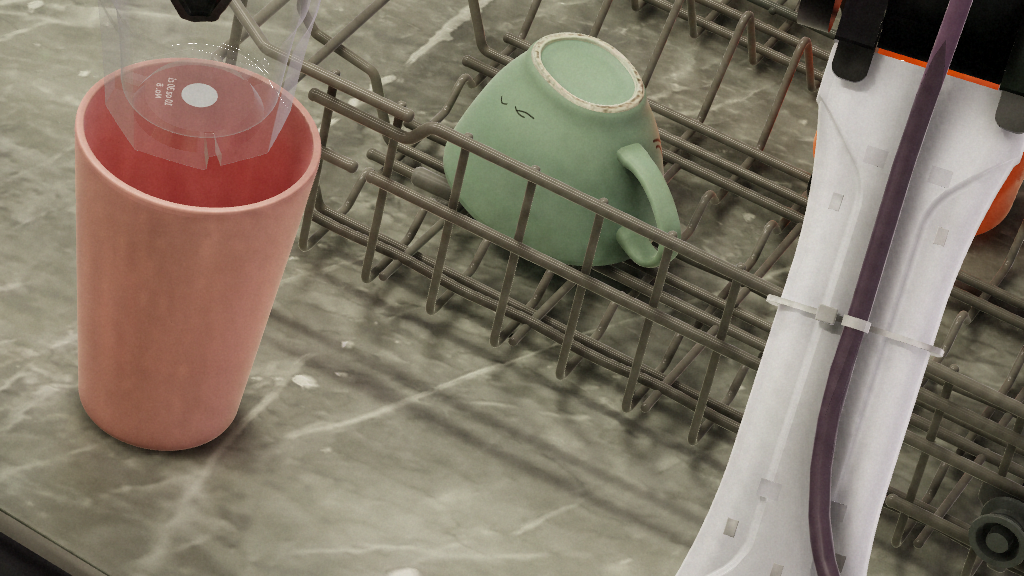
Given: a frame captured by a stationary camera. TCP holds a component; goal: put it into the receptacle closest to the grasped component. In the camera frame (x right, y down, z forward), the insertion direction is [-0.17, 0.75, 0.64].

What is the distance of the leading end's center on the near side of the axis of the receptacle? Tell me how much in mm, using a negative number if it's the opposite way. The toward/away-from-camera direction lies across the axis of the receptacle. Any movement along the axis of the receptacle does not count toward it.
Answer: -9.8
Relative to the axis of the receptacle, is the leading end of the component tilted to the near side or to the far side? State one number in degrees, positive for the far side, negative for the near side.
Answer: 3
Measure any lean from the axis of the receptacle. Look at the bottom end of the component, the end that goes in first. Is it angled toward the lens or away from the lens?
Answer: away
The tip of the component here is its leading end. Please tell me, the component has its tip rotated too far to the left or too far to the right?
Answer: Too far to the right.
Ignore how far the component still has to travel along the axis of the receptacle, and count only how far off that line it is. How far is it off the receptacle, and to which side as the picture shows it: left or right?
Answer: 1.6 mm to the left
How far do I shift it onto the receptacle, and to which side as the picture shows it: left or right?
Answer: 1.6 mm to the right
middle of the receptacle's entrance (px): (199, 132)
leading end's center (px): (198, 108)
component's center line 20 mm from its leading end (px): (202, 65)
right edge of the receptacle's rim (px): (313, 150)
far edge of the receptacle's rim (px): (209, 63)
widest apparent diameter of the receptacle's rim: 232 px
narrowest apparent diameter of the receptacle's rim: 142 px
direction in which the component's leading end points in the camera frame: [-0.13, 0.72, 0.68]
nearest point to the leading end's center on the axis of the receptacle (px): (200, 125)
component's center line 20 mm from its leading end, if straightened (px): (205, 64)
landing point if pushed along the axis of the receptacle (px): (197, 115)
